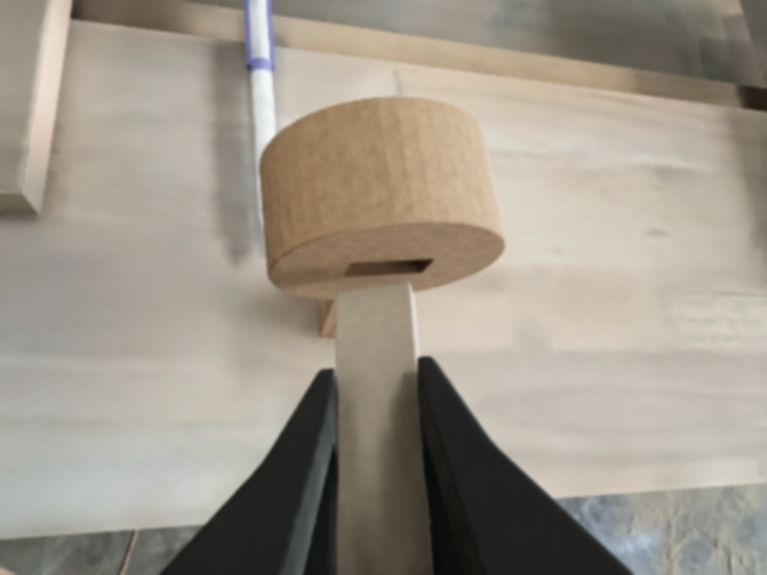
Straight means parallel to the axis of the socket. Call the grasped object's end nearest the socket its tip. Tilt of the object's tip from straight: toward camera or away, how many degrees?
Away, 16°

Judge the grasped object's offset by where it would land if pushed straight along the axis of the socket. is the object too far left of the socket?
yes

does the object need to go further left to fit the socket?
no

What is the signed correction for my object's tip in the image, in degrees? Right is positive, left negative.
-4°

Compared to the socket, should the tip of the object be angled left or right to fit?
Left.

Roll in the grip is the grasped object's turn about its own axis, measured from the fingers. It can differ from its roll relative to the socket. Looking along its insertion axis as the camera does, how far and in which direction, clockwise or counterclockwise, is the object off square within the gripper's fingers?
It's 10° counterclockwise off square in the fingers.

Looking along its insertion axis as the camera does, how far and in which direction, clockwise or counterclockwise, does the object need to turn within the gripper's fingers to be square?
It needs to turn 10° clockwise in the fingers.

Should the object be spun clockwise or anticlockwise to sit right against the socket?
clockwise
